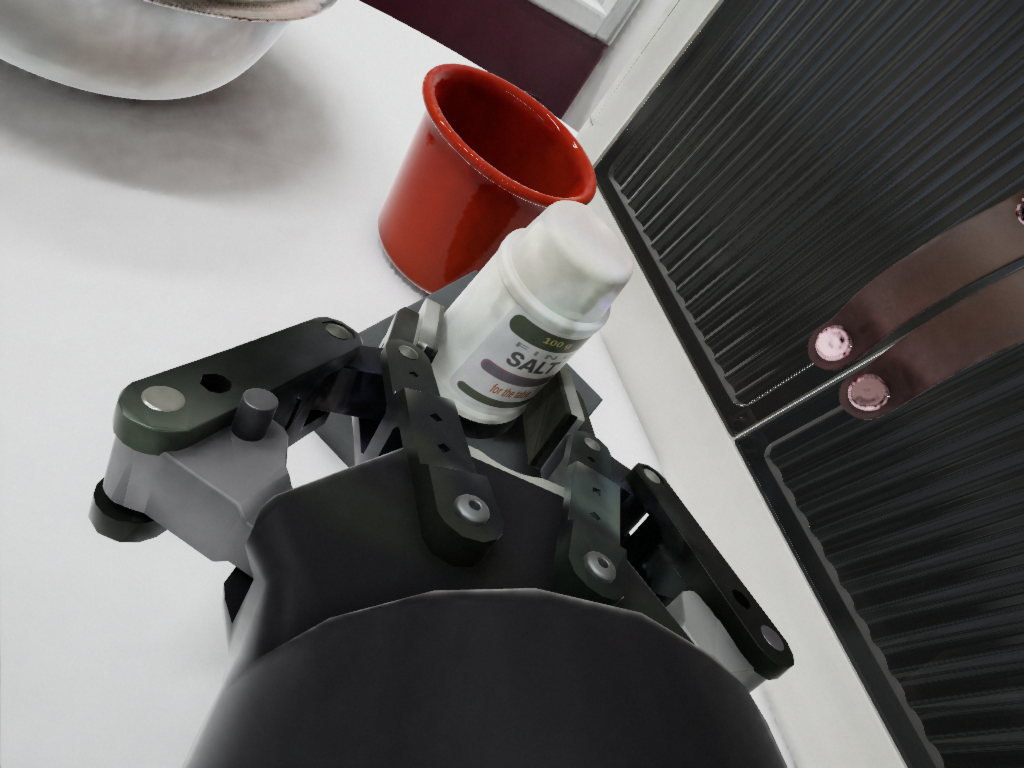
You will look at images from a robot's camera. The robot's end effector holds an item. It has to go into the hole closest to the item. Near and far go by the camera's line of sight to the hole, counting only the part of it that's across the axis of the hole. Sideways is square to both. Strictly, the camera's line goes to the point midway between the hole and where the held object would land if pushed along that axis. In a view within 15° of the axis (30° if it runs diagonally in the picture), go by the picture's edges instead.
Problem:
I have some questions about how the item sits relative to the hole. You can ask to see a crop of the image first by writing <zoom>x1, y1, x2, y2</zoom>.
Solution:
<zoom>330, 180, 680, 530</zoom>
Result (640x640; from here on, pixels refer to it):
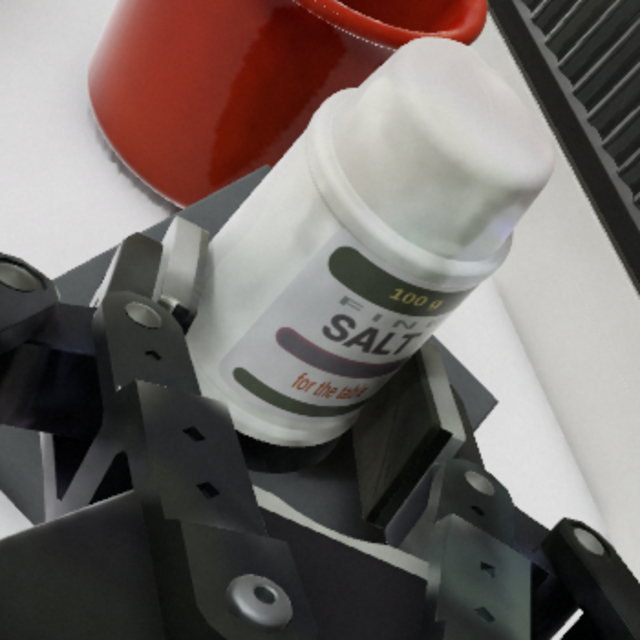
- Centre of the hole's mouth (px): [249, 371]
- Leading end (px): [267, 347]
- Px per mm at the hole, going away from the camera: 3.6
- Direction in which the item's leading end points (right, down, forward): [-0.51, 0.52, 0.68]
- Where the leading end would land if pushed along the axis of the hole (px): [247, 369]

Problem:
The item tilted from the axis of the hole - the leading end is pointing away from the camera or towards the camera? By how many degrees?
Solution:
0.5° away
